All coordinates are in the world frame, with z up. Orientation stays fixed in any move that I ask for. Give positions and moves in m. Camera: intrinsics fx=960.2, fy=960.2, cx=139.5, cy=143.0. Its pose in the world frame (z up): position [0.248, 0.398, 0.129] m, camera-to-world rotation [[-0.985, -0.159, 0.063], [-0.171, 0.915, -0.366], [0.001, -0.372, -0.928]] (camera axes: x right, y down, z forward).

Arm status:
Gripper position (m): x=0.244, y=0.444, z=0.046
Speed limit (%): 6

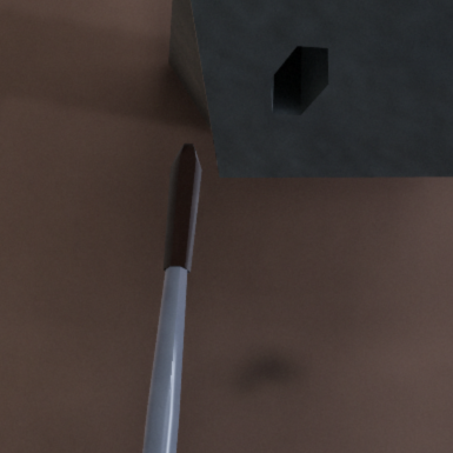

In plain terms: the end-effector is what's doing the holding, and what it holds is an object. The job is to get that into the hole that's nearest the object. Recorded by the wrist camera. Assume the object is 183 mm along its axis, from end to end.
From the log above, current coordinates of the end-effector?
x=0.244, y=0.444, z=0.046

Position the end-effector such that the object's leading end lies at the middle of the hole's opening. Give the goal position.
x=0.235, y=0.435, z=0.043

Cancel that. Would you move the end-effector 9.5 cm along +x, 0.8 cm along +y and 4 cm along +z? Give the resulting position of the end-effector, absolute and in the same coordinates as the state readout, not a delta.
x=0.339, y=0.452, z=0.086
